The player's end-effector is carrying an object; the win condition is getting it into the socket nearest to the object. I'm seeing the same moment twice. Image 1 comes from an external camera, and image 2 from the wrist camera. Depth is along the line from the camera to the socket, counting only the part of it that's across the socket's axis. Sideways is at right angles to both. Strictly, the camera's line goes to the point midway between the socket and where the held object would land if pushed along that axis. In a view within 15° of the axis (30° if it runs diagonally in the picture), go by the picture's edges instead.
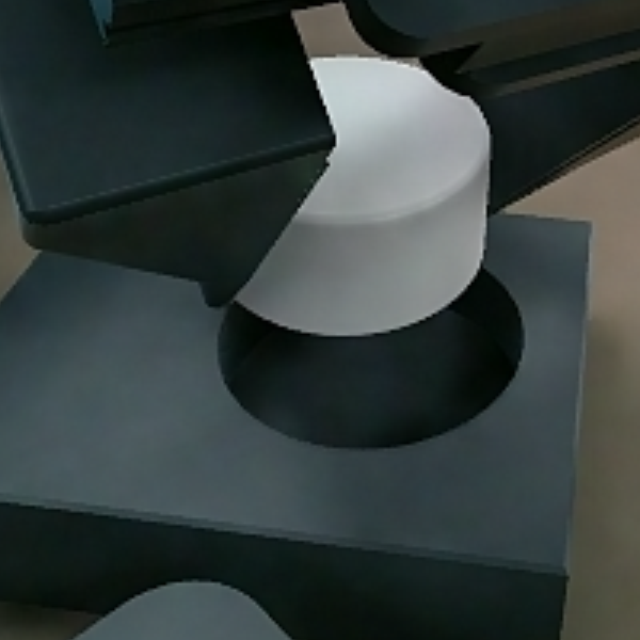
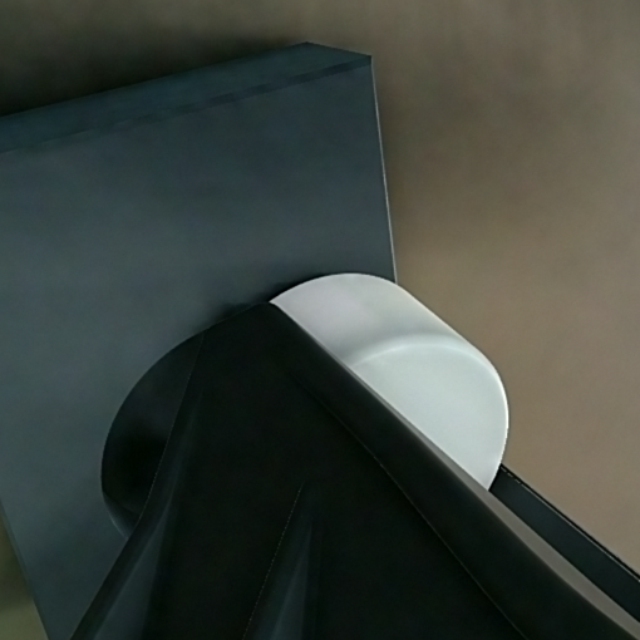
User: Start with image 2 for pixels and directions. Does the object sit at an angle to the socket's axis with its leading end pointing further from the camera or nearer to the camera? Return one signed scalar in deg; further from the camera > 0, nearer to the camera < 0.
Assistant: -1
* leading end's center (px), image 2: (324, 393)
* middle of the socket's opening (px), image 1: (373, 331)
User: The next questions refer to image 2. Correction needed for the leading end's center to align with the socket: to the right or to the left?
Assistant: left
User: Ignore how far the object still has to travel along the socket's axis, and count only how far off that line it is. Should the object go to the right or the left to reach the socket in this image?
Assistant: The left
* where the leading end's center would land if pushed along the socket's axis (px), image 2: (307, 376)
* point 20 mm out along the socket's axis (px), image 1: (369, 214)
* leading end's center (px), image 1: (350, 238)
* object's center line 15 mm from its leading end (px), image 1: (349, 156)
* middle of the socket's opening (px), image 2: (238, 444)
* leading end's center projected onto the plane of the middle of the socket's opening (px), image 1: (351, 266)
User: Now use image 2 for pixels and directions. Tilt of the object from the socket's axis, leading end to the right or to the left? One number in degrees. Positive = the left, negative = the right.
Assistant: -4
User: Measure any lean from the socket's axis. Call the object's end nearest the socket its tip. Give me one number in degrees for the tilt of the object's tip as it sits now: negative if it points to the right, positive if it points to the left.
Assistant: -4°
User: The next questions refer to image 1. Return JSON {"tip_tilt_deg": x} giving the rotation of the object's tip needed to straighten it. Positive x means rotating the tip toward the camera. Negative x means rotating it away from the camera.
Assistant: {"tip_tilt_deg": 4}
